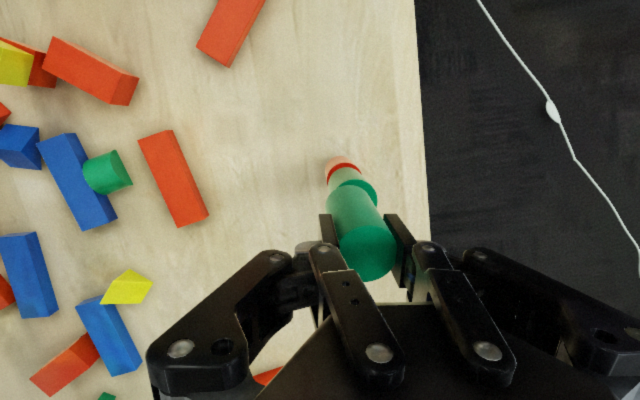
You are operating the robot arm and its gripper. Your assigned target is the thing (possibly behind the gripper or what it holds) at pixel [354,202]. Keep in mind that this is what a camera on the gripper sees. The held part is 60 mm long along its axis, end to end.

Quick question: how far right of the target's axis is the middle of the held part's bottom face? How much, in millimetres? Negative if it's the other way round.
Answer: -5

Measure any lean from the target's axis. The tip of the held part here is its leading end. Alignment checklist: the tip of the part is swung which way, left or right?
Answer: left

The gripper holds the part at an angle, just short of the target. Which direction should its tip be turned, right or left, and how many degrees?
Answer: Right, 3 degrees

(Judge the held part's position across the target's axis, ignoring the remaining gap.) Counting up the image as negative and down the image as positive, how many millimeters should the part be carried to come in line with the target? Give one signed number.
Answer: -2 mm

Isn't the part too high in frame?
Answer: No

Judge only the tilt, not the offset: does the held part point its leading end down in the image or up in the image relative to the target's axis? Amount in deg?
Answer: 7° up

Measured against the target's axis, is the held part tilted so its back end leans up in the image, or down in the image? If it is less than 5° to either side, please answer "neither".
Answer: Down

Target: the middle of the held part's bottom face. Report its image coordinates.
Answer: [348, 207]

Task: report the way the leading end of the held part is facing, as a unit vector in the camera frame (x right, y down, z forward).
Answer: [-0.06, -0.35, 0.93]

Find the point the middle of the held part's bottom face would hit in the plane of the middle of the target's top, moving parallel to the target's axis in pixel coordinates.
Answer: [347, 205]
